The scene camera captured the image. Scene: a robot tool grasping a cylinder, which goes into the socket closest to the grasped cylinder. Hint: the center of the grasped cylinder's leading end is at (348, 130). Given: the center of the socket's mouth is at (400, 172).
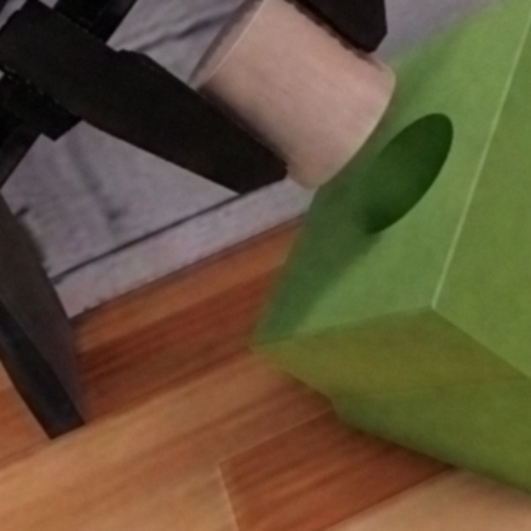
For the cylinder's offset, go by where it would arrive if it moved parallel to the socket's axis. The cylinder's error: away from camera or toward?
Toward the camera.
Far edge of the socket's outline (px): (377, 155)
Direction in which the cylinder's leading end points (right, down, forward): [0.77, 0.56, 0.31]
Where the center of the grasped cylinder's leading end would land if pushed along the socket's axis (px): (404, 174)
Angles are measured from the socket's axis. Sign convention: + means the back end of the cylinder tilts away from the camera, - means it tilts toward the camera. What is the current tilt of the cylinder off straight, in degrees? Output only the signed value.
+4
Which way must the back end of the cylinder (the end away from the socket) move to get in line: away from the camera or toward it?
Toward it
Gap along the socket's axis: 15.2 mm
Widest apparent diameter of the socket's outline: 146 px
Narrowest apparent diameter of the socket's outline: 61 px
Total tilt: 4°
